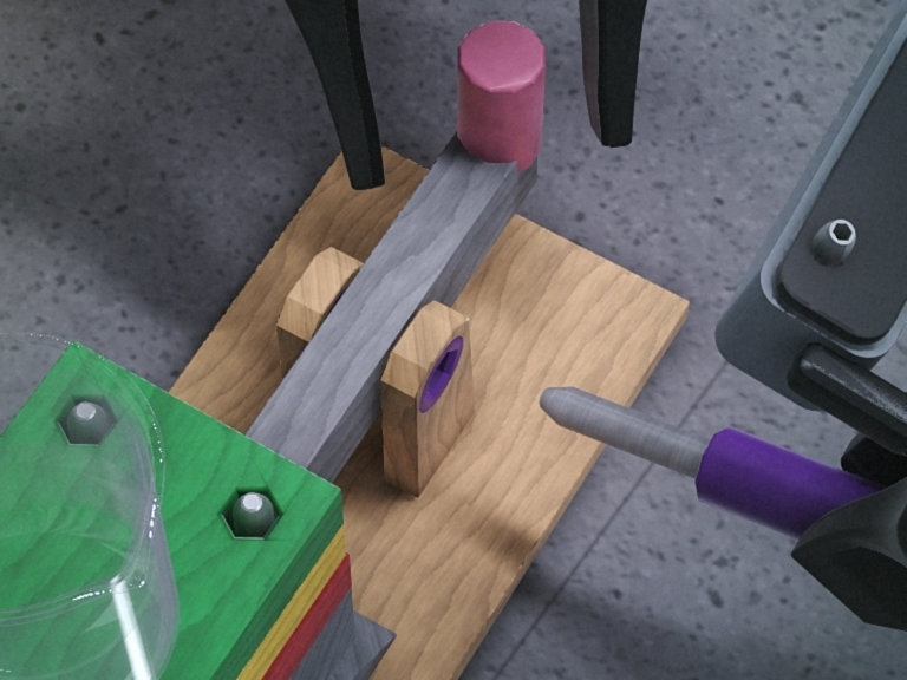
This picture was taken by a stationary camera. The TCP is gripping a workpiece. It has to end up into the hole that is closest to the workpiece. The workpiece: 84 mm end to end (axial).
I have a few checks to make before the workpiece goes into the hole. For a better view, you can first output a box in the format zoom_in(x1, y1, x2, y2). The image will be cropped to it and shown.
zoom_in(360, 210, 740, 590)
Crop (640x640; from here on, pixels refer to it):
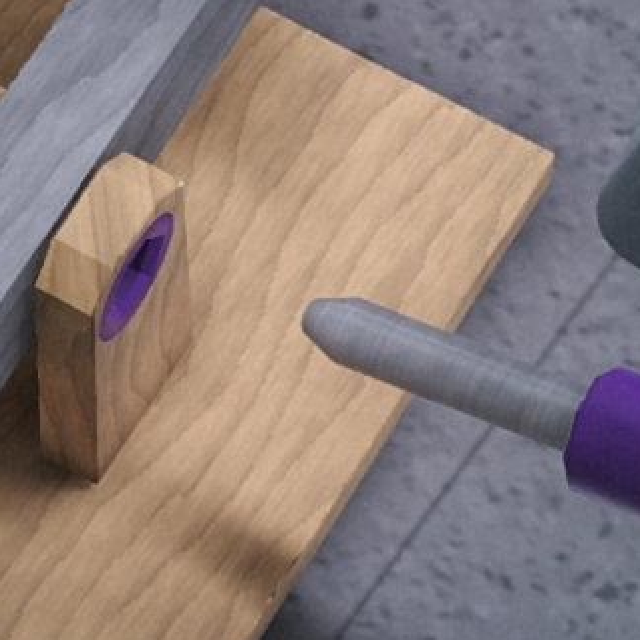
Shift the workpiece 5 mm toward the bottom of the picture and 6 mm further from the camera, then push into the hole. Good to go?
Not yet. Swing the workpiece's rear end 6° toward the bottom of the picture and 9° further from the camera, pivoting on its leading end. Then make that move, and slide it straight in.
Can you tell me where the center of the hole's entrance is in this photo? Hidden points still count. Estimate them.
(135, 275)
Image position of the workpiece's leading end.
(308, 315)
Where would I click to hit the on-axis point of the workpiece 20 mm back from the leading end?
(463, 375)
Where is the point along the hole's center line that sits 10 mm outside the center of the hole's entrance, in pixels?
(209, 314)
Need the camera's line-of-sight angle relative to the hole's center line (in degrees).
76
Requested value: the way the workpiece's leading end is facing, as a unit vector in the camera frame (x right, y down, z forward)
[-0.86, -0.33, 0.39]
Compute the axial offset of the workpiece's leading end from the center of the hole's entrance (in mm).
22
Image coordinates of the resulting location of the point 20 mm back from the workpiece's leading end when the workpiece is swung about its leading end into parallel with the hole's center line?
(461, 395)
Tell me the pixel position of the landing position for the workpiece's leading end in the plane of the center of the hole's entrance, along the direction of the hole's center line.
(144, 228)
